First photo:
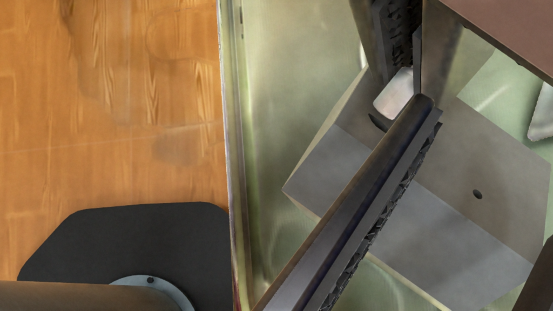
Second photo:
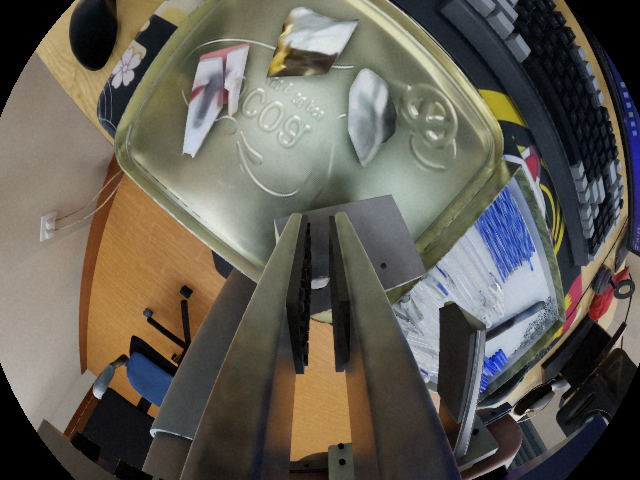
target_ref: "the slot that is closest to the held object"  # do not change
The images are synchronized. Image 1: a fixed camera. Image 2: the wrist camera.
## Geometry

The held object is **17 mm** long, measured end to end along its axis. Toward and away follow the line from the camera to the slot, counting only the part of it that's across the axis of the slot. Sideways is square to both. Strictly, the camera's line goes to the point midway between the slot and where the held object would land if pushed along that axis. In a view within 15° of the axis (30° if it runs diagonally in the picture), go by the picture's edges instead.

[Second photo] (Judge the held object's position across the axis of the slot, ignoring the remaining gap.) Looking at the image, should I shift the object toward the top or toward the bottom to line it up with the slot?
Shift it toward the top of the image.
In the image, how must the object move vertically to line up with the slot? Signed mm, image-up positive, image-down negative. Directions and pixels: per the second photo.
+1 mm
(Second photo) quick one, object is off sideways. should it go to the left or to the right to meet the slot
to the right
